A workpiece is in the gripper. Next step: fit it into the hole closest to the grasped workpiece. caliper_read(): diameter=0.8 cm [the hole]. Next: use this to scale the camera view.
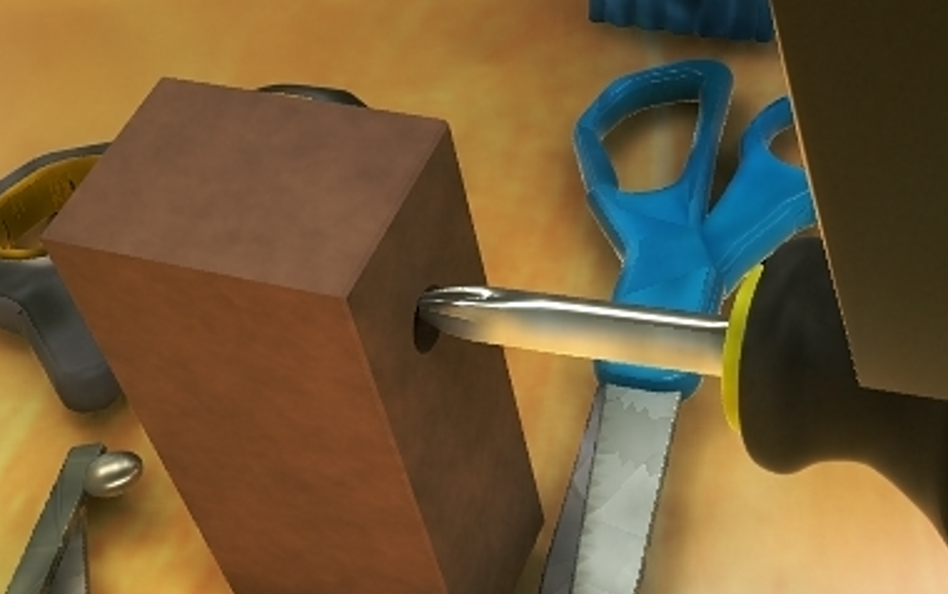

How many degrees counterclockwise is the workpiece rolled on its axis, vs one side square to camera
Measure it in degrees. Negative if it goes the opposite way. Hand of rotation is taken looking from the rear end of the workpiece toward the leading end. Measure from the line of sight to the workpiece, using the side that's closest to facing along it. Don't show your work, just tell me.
35
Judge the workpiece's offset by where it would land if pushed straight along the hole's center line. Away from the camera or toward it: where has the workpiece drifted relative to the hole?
Toward it
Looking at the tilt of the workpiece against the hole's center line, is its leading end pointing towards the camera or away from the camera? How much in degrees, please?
Away, 3°
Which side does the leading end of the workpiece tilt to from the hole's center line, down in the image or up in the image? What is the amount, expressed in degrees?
Down, 3°
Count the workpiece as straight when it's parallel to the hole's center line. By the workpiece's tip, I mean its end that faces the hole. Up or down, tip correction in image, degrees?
Up 3°
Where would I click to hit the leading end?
(422, 305)
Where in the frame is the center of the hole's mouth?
(428, 319)
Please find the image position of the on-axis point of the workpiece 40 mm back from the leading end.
(778, 356)
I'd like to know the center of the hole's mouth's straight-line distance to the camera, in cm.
17.5 cm
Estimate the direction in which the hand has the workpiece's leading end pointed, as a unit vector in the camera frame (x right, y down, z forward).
[-0.91, -0.16, 0.38]
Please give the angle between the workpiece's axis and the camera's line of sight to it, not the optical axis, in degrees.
63°
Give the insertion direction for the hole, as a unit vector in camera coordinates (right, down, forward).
[-0.92, -0.20, 0.32]
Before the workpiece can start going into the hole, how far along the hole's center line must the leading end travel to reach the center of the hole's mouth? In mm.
1 mm
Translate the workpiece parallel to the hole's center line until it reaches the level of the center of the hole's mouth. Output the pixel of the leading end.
(414, 303)
